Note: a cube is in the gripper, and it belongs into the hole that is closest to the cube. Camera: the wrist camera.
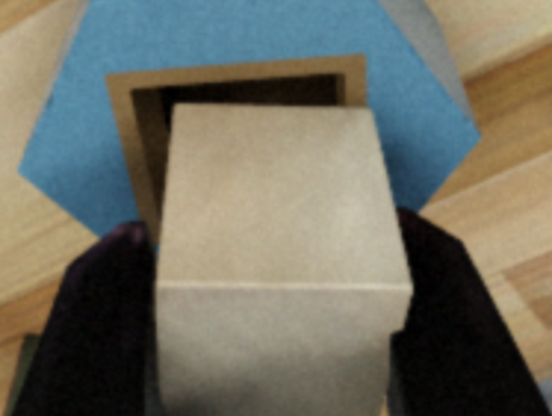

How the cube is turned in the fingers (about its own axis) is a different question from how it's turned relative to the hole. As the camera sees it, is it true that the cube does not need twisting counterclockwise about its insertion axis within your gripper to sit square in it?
No
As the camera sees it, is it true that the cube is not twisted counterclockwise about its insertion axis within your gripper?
Yes
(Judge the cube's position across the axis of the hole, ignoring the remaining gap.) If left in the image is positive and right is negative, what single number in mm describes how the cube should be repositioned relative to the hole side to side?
+3.1 mm
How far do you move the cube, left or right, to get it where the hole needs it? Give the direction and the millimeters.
3.1 mm left
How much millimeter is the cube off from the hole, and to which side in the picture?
3.1 mm to the right
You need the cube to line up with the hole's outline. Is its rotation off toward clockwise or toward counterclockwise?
It's off toward clockwise.
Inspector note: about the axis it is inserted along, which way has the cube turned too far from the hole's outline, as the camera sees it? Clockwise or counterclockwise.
clockwise
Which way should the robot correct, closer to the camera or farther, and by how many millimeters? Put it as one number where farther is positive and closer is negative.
-3.1 mm
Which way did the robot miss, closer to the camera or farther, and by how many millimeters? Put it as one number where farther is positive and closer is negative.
+3.1 mm
